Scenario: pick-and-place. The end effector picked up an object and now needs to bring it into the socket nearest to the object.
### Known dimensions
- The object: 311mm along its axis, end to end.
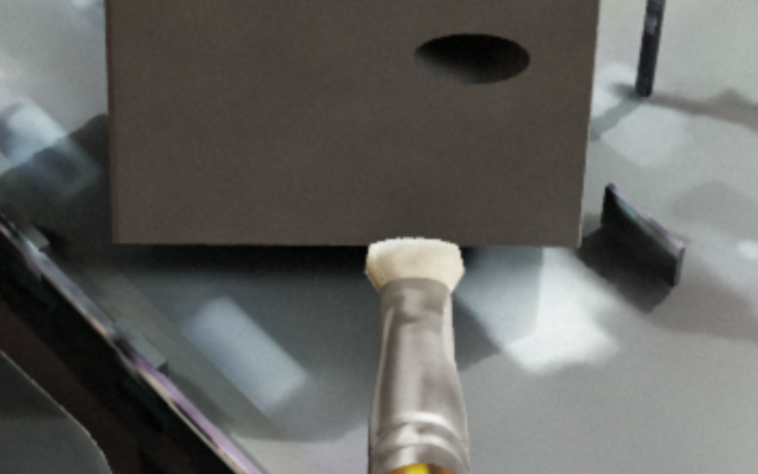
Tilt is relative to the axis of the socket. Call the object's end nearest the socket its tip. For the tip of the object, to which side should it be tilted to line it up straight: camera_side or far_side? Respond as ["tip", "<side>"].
["tip", "camera_side"]

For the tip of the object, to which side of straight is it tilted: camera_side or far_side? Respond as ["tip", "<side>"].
["tip", "far_side"]

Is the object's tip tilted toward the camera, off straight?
No.

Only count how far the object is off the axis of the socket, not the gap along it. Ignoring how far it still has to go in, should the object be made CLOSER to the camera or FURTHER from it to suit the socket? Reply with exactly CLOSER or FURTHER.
CLOSER

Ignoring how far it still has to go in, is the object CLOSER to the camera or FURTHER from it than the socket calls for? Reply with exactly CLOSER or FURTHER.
FURTHER

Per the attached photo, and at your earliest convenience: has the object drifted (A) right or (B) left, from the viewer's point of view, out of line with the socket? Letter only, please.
B

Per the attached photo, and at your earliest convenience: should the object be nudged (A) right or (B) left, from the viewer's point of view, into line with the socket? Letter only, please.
A
